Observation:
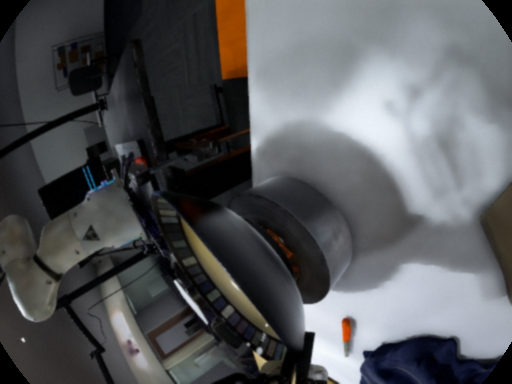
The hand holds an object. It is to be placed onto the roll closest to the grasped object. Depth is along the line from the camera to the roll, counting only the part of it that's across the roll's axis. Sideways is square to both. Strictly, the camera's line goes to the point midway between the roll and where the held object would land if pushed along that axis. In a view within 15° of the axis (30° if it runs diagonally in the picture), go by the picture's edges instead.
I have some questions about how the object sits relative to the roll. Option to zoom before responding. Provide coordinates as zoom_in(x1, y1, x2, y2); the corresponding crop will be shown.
zoom_in(180, 130, 420, 370)
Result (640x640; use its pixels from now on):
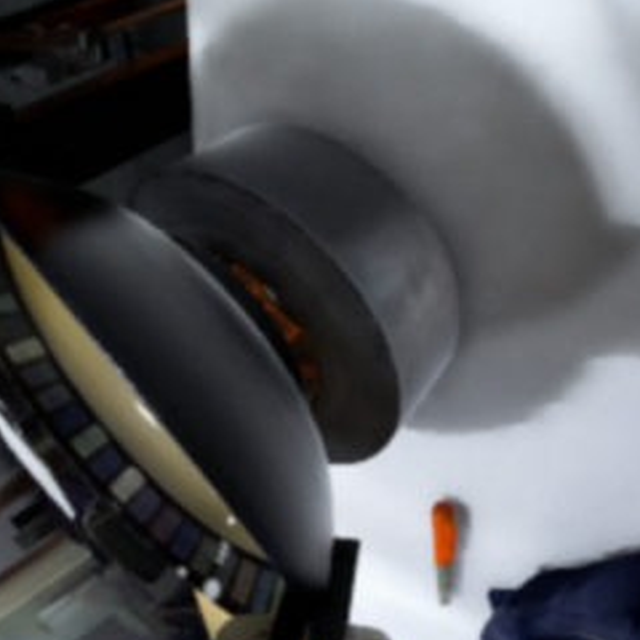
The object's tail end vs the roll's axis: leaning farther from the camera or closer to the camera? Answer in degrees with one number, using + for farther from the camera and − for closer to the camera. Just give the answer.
+1
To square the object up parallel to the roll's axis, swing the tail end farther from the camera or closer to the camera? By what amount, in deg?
1° closer
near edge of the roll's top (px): (333, 260)
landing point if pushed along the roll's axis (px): (236, 315)
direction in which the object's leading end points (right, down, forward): [0.71, -0.42, 0.56]
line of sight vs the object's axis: 66°
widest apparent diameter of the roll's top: 360 px
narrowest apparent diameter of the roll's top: 182 px
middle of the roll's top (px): (241, 335)
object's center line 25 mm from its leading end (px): (159, 377)
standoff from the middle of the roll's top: 15.7 mm
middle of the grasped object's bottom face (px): (208, 338)
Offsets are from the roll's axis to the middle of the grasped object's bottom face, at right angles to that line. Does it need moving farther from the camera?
Yes.
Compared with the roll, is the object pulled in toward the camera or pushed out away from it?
Pulled in
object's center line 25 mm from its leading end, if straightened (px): (159, 376)
